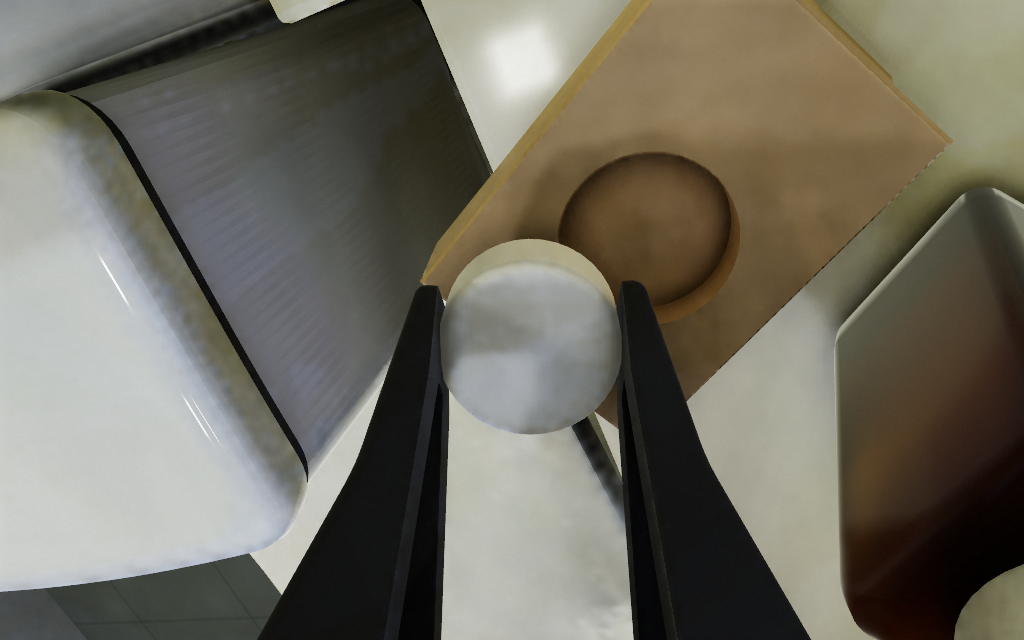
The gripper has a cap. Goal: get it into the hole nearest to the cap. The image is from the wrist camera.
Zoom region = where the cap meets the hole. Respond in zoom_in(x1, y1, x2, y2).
zoom_in(330, 10, 910, 590)
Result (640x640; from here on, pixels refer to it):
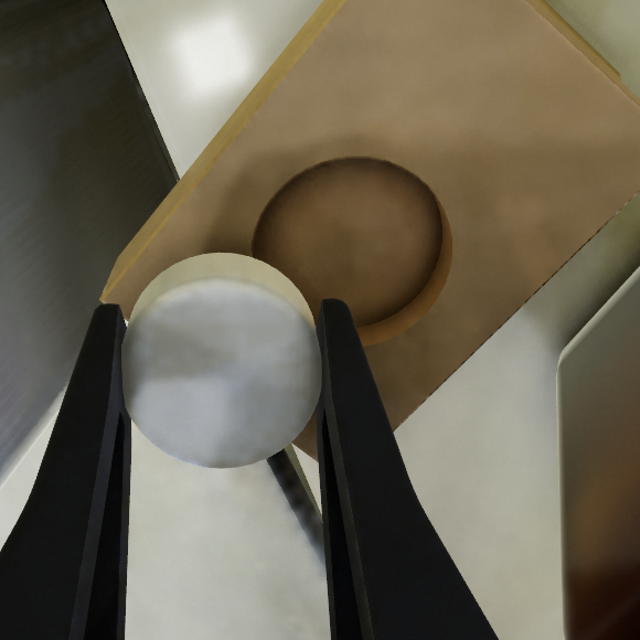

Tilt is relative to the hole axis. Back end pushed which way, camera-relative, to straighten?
Away from the camera.

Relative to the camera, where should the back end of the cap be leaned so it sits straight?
Away from the camera

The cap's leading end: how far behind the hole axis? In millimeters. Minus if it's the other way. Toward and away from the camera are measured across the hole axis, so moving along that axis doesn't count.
7.1

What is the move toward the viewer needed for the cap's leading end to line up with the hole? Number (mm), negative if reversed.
7.1

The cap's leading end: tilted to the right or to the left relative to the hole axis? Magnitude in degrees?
Left, 1°

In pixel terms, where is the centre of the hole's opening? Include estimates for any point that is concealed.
(350, 256)

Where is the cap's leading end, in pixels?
(221, 345)

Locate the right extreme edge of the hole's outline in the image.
(452, 245)

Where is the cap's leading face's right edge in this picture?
(316, 335)

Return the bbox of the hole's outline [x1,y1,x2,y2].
[251, 156, 452, 347]

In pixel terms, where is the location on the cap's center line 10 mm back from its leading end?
(220, 366)

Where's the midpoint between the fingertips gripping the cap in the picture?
(221, 315)

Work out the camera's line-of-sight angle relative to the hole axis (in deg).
19°

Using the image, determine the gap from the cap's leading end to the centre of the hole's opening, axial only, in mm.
16.5 mm

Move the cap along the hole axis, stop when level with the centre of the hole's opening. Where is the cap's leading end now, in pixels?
(224, 308)

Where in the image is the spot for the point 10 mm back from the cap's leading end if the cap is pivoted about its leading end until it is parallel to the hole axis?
(219, 371)
